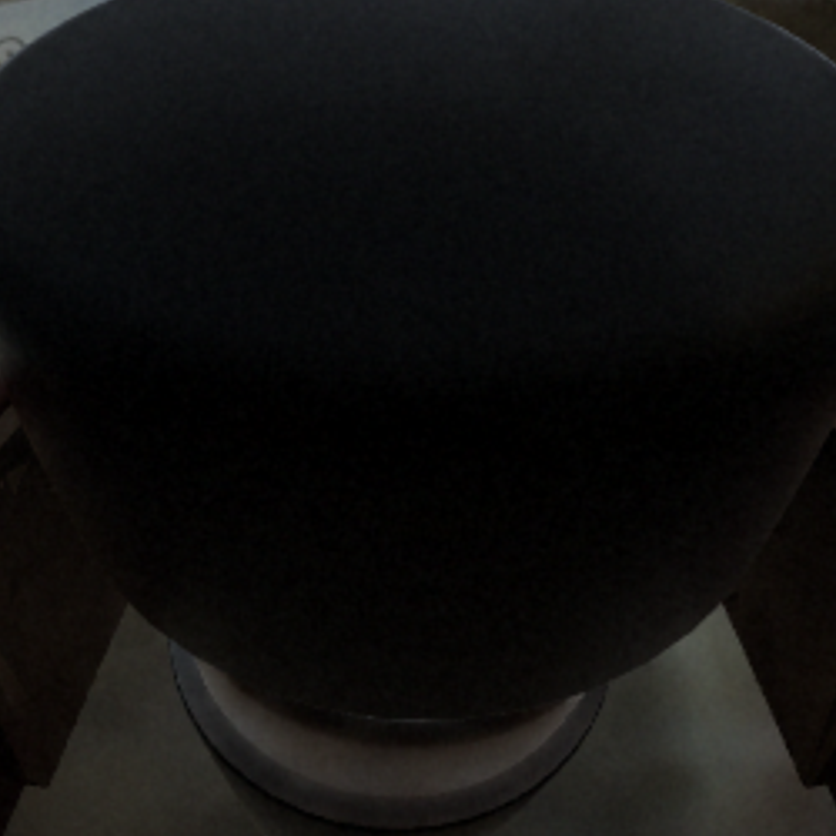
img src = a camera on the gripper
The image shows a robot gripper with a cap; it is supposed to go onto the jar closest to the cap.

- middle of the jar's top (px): [406, 497]
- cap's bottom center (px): [423, 362]
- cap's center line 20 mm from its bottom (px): [430, 88]
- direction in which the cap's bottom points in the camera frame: [-0.02, 0.79, 0.61]
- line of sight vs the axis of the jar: 35°
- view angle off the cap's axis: 46°
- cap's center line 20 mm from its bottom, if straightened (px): [451, 92]
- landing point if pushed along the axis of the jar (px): [410, 493]

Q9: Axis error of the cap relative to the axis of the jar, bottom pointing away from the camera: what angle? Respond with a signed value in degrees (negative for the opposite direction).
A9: -1

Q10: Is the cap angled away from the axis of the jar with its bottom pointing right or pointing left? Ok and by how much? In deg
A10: right, 3°

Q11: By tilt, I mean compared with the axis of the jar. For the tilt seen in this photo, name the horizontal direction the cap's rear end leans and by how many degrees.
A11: Left, 3°

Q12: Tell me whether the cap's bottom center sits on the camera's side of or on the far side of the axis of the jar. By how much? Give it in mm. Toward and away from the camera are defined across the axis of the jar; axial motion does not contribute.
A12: far side, 0.4 mm
